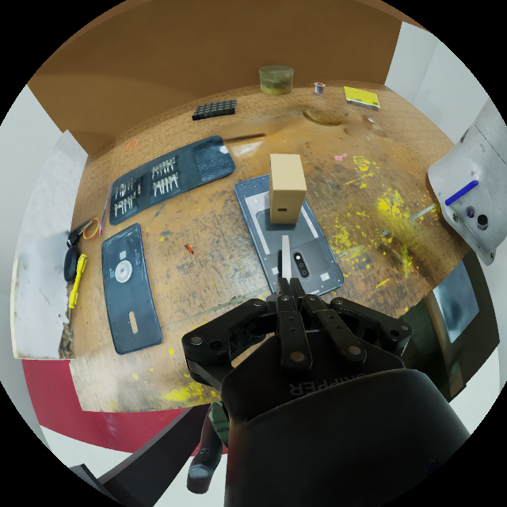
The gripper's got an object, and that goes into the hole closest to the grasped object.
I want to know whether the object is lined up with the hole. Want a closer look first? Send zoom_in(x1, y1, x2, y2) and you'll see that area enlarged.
zoom_in(220, 180, 320, 280)
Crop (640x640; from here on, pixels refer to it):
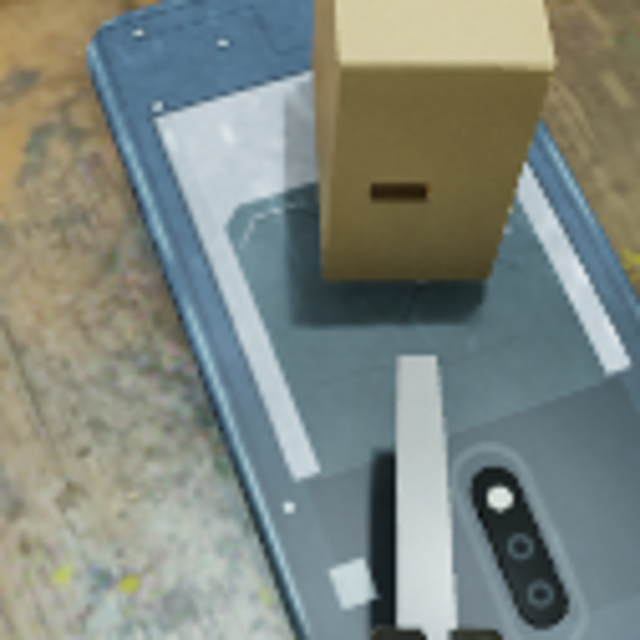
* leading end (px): [417, 357]
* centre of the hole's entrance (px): [399, 192]
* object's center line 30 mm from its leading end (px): [425, 552]
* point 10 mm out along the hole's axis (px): [404, 246]
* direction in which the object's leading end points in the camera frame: [0.02, -0.95, 0.31]
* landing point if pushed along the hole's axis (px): [404, 200]

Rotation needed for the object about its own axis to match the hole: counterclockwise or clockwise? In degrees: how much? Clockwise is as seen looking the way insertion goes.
Hard to tell from this view: somewhere between 16 degrees clockwise and 31 degrees counterclockwise. I'd look again from closer, or from another side.

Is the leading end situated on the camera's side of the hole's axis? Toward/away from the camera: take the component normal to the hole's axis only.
no

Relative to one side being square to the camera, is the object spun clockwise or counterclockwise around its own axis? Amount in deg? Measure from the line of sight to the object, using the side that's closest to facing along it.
Can't tell exactly from this view: probably between 42 degrees clockwise and 5 degrees counterclockwise. I'd look again from closer, or from another side.
